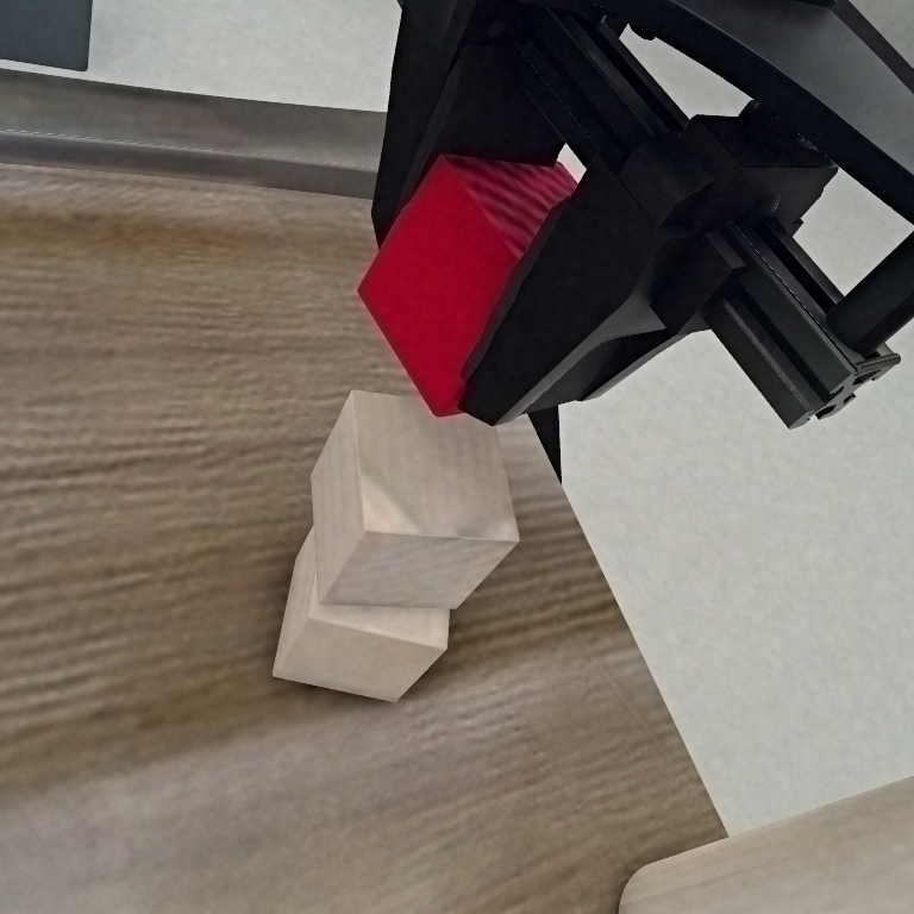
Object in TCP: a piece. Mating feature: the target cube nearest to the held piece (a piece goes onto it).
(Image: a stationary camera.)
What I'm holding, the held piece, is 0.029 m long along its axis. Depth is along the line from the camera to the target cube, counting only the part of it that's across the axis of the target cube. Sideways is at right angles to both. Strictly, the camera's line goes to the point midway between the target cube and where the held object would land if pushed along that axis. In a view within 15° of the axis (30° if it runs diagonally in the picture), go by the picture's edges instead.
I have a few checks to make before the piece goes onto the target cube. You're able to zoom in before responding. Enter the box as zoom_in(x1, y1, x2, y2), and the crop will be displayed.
zoom_in(220, 150, 710, 640)
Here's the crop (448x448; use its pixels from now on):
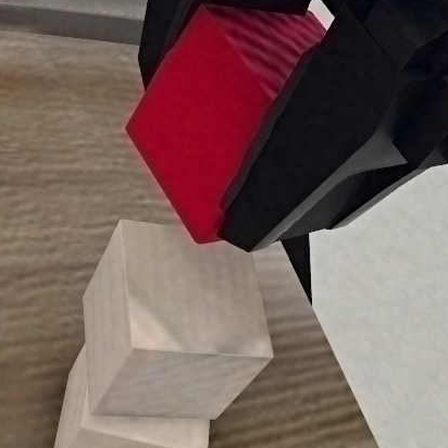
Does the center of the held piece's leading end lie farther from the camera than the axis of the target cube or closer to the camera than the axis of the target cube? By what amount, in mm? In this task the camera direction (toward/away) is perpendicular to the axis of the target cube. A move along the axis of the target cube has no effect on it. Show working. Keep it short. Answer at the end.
Leading end at [216, 178], target cube at [196, 285]
Gap along the axis ≈ 15.6 mm
Pushed straight on, it lands at [186, 227]
Its miss has a component of 43.9 px farther from the camera
Scale that way ≈ 3.58 px/mm
Offset = 43.9 / 3.58 = 12.3 mm
Answer: farther, 12.3 mm
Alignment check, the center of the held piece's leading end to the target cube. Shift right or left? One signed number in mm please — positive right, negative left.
8.2
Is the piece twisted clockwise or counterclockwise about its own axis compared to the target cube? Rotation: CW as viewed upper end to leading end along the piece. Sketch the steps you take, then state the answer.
Across its leading end, its midline runs from [180, 124] to [254, 235]
Matched to the target cube, that would run from [204, 127] to [229, 234]
So it's rolled about 23° counterclockwise
Answer: counterclockwise
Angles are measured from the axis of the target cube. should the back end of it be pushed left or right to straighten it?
left
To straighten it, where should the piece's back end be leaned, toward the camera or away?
It should be leaned toward the camera.
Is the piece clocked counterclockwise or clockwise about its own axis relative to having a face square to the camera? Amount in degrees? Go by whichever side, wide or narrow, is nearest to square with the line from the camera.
clockwise, 33°
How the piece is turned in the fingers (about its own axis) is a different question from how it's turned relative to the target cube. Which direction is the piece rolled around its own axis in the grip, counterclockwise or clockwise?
counterclockwise
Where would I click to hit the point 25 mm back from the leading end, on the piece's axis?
[285, 79]
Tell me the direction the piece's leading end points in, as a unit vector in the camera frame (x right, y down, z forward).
[-0.48, 0.58, 0.66]
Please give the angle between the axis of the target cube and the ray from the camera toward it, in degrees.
42°
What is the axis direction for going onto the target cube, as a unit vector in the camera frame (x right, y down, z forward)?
[-0.39, 0.55, 0.73]
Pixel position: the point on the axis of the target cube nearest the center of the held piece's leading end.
[229, 238]
